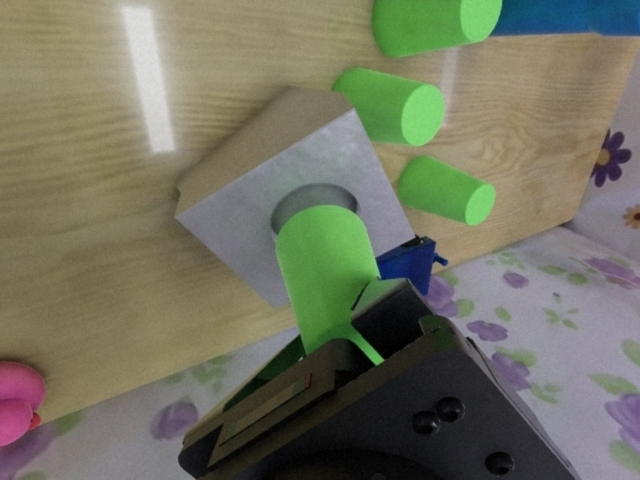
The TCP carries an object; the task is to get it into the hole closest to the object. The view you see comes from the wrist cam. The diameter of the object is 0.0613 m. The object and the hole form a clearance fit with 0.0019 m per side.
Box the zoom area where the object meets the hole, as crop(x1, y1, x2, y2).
crop(200, 110, 520, 430)
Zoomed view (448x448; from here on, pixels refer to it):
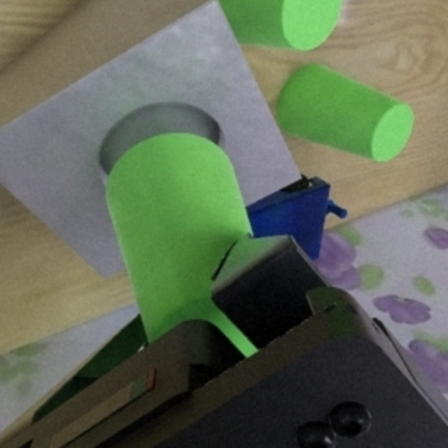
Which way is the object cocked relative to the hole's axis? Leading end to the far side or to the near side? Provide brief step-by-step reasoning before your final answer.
If it were straight, the object would be seen about 41° from end-on
It's seen about 37° from end-on
Its back end leans 41 - 37 = 4° to the near side, so its leading end points to the far side
=> Far side
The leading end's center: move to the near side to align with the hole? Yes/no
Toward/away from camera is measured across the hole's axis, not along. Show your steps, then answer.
Leading end at (171, 190), hole at (163, 159)
Gap along the axis ≈ 21.2 mm
Pushed straight in, it lands at (163, 163)
Its miss has a component of 4.5 px to the far side
Scale that way ≈ 1.58 px/mm
Offset = 4.5 / 1.58 = 2.8 mm
=> Yes
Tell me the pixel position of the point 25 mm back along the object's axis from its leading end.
(181, 223)
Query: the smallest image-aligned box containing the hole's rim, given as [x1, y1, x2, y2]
[97, 102, 226, 208]
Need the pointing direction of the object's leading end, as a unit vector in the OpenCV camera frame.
[-0.17, -0.56, 0.81]
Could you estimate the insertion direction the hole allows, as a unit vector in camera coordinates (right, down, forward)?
[-0.17, -0.62, 0.77]
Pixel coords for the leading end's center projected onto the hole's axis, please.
(170, 185)
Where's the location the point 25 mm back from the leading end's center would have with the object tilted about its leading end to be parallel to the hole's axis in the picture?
(181, 227)
